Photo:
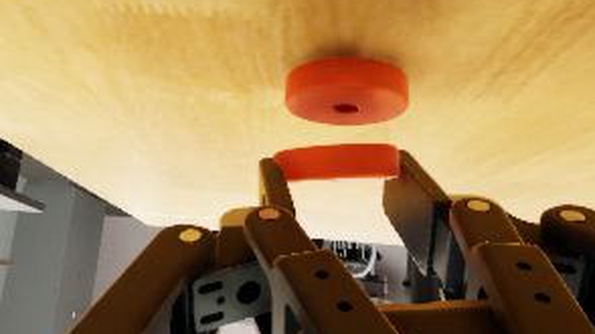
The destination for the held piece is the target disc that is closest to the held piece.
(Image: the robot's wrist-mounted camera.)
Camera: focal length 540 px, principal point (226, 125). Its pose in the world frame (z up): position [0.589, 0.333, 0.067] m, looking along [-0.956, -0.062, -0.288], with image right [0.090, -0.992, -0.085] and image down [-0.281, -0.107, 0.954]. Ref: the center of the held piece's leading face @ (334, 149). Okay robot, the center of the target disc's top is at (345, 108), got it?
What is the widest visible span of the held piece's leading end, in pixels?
125 px
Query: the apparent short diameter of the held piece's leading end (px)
10 px
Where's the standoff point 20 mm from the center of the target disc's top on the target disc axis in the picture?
(343, 172)
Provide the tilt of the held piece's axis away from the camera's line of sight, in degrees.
85°
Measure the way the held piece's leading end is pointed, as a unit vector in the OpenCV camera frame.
[-0.04, -0.99, 0.14]
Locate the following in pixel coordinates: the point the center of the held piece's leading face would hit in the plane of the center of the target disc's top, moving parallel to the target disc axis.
(335, 110)
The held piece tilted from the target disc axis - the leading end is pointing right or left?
left
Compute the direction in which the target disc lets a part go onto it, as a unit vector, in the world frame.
[0.00, 0.00, -1.00]
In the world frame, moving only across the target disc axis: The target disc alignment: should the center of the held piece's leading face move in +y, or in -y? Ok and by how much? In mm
-y, 2.3 mm
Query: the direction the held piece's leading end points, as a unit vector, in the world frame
[0.14, 0.14, -0.98]
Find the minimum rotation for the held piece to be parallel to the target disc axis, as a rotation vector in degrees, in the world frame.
[-8, 8, 0]
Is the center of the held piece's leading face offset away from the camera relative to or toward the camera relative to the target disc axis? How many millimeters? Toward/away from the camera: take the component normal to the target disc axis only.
away, 2.2 mm
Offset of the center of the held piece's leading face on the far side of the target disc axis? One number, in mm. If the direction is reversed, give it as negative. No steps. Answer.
2.2
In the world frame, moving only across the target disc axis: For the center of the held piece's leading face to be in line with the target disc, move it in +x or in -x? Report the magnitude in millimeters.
+x, 2.9 mm
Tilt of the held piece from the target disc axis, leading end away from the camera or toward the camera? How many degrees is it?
toward, 10°
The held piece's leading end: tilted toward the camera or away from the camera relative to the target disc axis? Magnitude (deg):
toward, 10°
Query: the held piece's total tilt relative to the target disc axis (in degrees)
11°
